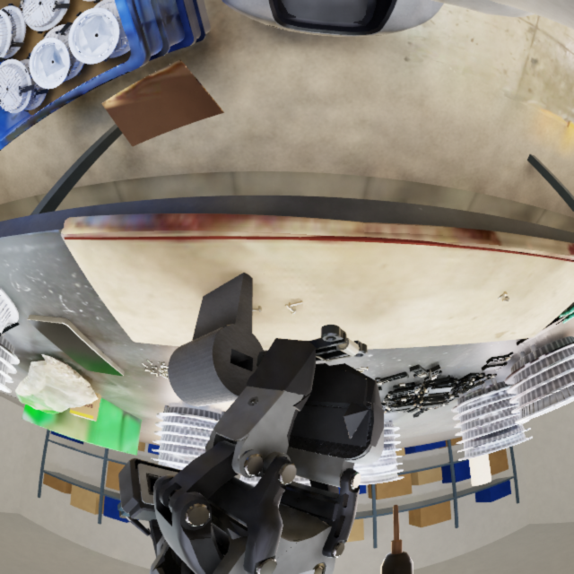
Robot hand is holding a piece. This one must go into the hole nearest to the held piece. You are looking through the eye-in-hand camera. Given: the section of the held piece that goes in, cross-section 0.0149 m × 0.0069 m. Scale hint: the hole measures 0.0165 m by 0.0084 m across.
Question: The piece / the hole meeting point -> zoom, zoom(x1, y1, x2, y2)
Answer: zoom(180, 250, 360, 430)
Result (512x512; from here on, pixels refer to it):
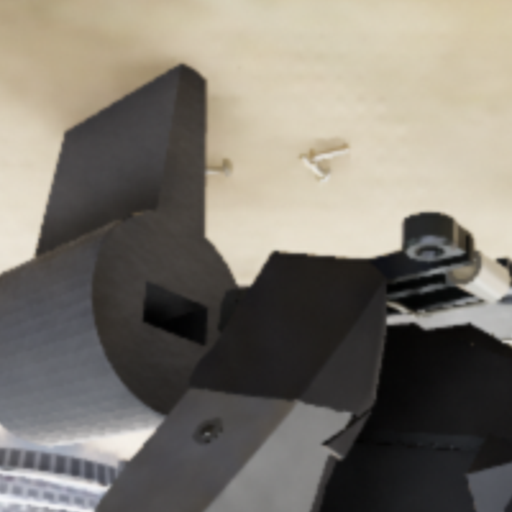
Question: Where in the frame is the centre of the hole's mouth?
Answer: [176, 314]
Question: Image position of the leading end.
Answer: [248, 322]
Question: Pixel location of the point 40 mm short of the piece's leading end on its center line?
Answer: [446, 283]
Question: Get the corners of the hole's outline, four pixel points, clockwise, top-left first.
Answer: [146, 280], [207, 307], [205, 346], [142, 321]
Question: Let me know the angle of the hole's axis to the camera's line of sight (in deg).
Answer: 46 degrees
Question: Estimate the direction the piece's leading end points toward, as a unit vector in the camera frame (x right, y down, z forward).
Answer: [-0.77, 0.30, 0.57]
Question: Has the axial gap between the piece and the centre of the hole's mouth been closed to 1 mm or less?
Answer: no
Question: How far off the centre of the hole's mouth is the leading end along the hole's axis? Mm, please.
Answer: 18.7 mm
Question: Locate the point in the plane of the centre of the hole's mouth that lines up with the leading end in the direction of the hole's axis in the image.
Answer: [175, 344]
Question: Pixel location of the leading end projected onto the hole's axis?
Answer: [248, 290]
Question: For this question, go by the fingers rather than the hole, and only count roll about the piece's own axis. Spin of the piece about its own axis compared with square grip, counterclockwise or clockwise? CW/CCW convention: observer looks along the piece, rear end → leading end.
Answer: counterclockwise
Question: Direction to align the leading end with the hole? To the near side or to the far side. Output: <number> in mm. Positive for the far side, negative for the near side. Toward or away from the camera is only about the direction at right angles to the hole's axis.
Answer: +2.8
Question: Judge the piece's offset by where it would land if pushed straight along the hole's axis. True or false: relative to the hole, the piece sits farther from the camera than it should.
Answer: False
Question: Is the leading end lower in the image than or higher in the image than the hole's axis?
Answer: lower
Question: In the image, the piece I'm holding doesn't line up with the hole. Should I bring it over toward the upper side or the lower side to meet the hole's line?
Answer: upper
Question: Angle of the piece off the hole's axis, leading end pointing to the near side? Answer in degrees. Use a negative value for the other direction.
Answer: -4
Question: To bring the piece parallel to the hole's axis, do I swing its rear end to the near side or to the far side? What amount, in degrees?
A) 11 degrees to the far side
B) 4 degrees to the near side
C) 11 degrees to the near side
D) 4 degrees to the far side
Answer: D
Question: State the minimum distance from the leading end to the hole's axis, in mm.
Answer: 6.1 mm
